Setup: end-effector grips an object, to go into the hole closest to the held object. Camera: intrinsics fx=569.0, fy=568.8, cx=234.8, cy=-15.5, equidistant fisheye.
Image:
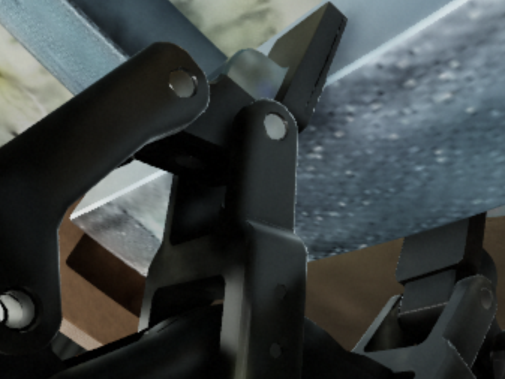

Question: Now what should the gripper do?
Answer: Tilt the object's tail end 5° toward the bottom of the picture and 3° to the far side, pivoting on its leading end. Shift the object 18.9 mm toward the bottom of the picture and 5.4 mm to the far side. Then push it straight in.
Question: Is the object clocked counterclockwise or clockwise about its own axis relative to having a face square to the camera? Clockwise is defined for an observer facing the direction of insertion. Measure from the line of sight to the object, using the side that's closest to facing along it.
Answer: counterclockwise
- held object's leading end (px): [144, 213]
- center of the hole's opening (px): [133, 254]
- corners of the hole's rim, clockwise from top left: [118, 182], [194, 245], [149, 325], [63, 262]
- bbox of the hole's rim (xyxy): [63, 182, 194, 325]
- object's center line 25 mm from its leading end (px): [170, 203]
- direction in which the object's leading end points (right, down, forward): [-0.56, 0.50, 0.66]
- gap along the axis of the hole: 25.5 mm
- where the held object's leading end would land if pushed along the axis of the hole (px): [118, 218]
